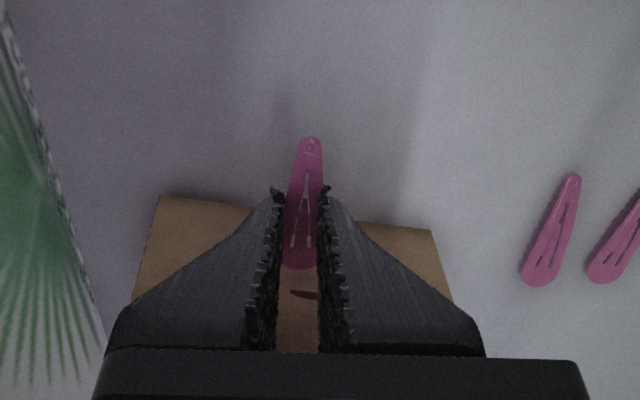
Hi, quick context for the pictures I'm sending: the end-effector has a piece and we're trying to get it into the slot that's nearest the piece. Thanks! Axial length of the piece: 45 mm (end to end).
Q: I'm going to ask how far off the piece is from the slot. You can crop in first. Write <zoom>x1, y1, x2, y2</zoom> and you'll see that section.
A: <zoom>190, 90, 450, 350</zoom>
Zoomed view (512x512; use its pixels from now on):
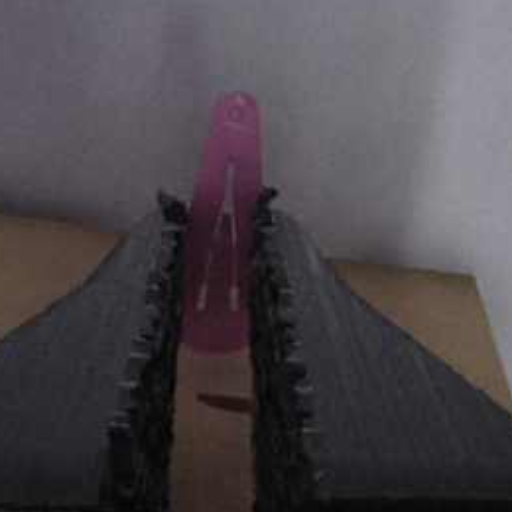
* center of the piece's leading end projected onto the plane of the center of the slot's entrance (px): [205, 386]
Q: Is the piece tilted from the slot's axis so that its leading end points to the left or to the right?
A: right
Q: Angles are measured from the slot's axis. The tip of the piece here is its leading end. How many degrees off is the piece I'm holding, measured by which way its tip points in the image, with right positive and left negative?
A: 4°
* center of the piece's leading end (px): [212, 353]
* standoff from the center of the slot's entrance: 5.9 mm
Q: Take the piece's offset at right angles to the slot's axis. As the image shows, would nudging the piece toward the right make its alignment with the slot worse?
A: No
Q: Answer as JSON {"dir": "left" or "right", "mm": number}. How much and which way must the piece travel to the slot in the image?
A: {"dir": "right", "mm": 5.9}
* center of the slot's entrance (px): [244, 405]
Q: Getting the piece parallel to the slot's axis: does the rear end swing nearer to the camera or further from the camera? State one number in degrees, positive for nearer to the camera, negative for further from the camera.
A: -11
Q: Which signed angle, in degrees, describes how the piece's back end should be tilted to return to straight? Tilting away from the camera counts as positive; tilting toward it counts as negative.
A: +11°
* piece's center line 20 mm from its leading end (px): [222, 251]
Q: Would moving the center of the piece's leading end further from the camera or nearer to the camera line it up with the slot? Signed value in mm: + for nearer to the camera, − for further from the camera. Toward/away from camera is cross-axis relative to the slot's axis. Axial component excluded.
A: 2.4
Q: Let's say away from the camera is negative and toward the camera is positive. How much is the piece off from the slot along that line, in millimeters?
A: -2.4 mm
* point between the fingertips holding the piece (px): [219, 240]
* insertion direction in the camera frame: [-0.18, 0.83, 0.52]
